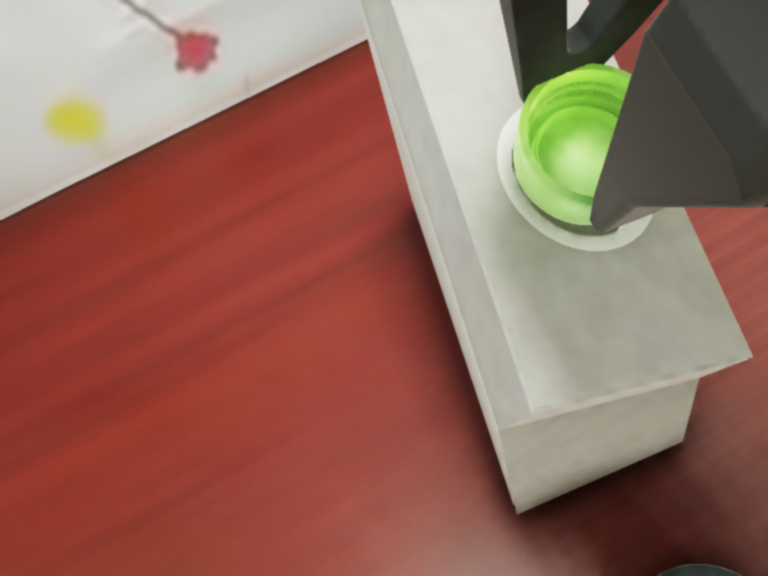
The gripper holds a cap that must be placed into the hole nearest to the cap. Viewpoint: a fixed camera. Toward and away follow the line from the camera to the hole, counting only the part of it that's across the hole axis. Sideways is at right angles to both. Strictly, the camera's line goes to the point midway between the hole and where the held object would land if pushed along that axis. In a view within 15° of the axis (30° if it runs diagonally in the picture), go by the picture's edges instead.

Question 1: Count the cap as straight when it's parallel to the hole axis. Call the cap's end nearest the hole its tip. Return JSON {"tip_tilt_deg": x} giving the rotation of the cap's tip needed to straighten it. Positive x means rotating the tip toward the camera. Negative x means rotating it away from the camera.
{"tip_tilt_deg": 13}
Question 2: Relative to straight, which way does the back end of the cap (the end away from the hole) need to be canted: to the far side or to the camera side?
Far side
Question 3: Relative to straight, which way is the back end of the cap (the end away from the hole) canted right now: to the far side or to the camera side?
Camera side
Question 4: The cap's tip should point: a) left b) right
a
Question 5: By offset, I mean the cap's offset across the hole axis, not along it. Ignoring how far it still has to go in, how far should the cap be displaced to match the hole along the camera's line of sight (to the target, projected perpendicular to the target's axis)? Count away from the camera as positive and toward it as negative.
+1.4 mm
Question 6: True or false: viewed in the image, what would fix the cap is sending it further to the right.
True
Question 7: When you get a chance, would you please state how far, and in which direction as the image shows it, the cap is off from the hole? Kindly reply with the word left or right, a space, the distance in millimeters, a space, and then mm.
left 0.9 mm
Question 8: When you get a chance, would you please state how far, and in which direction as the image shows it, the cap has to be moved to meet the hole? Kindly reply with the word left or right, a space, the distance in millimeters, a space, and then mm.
right 0.9 mm
